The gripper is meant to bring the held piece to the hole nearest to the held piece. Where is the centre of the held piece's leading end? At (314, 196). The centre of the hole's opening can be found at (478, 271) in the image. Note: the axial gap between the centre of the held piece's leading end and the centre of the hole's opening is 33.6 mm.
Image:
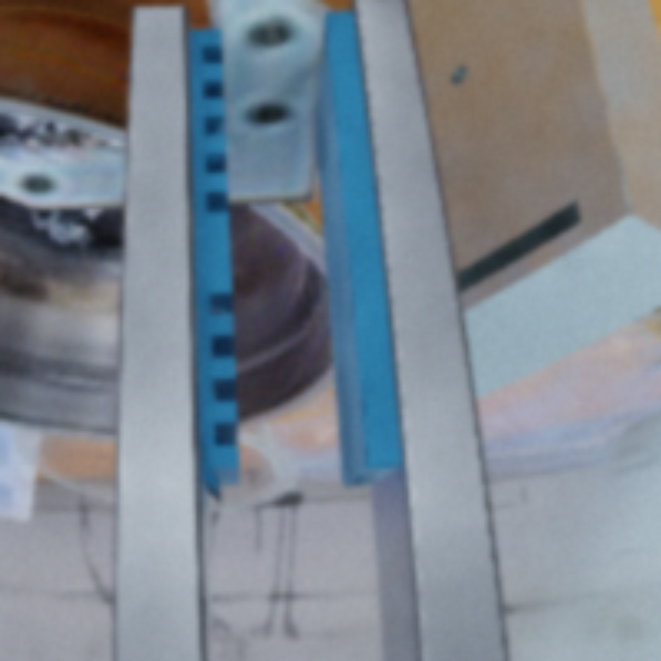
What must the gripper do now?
Swing the held piece's back end 13° away from the camera, pivoting on its leading end. Shift the held piece 2.2 mm away from the camera. Then slide it straight in.

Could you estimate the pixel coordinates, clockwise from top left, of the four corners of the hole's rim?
(389, 312), (577, 199), (581, 221), (389, 332)

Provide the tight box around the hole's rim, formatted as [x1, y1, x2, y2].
[389, 199, 581, 332]

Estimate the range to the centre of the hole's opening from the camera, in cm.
15.6 cm

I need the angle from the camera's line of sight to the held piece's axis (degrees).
47°

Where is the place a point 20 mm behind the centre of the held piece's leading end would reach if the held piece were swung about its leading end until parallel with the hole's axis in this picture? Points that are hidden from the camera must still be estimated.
(191, 134)

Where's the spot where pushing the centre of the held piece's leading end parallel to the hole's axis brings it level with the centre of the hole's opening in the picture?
(485, 277)
